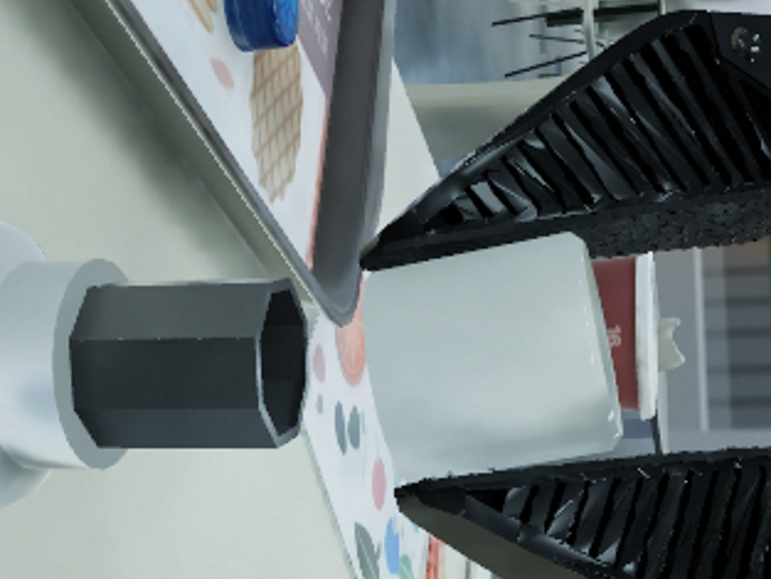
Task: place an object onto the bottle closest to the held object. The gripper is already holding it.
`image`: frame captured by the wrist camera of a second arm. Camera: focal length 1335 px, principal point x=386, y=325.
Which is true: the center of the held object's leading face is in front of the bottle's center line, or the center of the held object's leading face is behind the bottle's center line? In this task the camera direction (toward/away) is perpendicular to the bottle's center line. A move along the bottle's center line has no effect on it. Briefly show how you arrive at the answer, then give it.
Leading end at x=393, y=377, bottle at x=284, y=362
Gap along the axis ≈ 12.5 mm
Pushed straight on, it lands at x=299, y=378
Its miss has a component of 14.8 px away from the viewer
Scale that way ≈ 2.49 px/mm
Offset = 14.8 / 2.49 = 5.9 mm
Answer: behind

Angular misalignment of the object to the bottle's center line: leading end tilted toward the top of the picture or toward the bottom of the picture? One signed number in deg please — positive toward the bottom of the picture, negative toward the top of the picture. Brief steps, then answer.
Leading end at x=393, y=377
20 mm back along its center line: x=550, y=348
If it were straight, that would be at x=553, y=376
The difference has a component of 28.0 px toward the top of the picture
At about 8.19 px/mm, that's 28.0 / 8.19 = 3.4 mm
Its rear end leans asin(3.4 / 20) = 10° that way, so its leading end points toward the bottom of the picture
Answer: 10

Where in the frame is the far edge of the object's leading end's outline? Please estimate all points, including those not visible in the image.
x=415, y=377
